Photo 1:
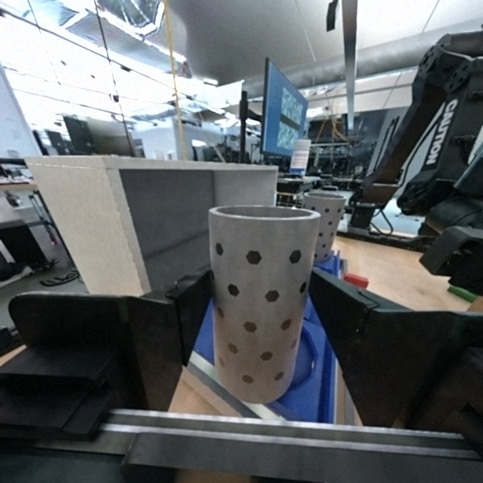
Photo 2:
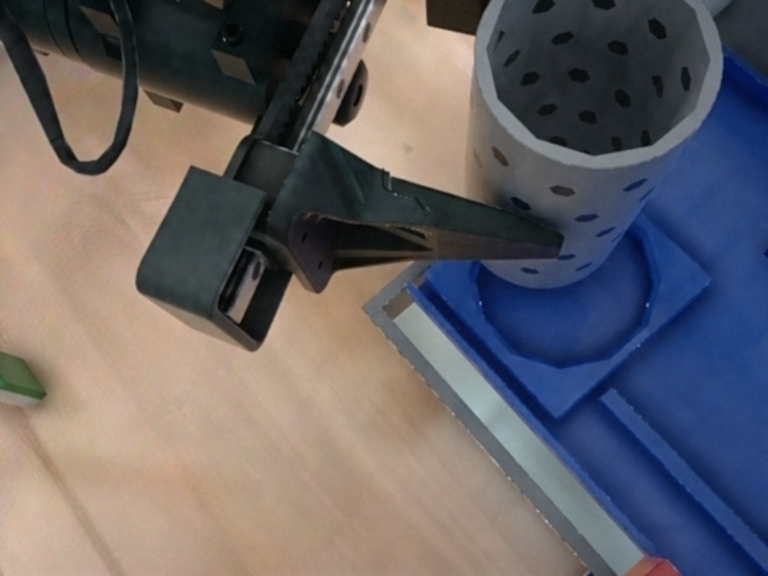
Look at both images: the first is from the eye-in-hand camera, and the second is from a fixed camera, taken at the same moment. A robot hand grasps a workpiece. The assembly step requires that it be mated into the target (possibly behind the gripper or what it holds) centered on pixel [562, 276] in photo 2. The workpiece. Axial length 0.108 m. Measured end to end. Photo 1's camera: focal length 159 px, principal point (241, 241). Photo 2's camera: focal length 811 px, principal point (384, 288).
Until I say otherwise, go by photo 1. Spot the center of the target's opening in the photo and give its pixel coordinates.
(275, 341)
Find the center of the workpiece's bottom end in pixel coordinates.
(253, 355)
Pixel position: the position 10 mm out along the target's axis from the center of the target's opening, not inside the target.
(276, 334)
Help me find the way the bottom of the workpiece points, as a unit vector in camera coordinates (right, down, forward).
[-0.02, 0.95, 0.30]
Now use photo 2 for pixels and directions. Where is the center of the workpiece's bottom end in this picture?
(540, 211)
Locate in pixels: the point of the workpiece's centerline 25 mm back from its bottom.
(549, 186)
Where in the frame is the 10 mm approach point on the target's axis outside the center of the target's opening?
(563, 267)
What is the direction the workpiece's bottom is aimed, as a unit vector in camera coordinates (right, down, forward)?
[0.06, 0.25, 0.97]
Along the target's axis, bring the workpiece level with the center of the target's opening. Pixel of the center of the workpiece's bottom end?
(540, 217)
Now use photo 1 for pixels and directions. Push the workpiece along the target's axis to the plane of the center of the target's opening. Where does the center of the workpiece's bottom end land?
(253, 359)
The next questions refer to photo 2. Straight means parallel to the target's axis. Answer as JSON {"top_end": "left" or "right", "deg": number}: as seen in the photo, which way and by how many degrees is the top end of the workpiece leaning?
{"top_end": "right", "deg": 7}
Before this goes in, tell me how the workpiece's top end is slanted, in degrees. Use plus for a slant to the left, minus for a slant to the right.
-7°
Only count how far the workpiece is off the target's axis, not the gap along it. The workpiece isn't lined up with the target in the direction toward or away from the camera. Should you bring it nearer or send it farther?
Nearer
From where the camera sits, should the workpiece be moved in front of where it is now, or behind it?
in front
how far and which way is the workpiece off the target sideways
8.5 mm left
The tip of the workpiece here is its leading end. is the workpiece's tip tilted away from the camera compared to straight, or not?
yes
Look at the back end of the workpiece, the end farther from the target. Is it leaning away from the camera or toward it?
Toward it
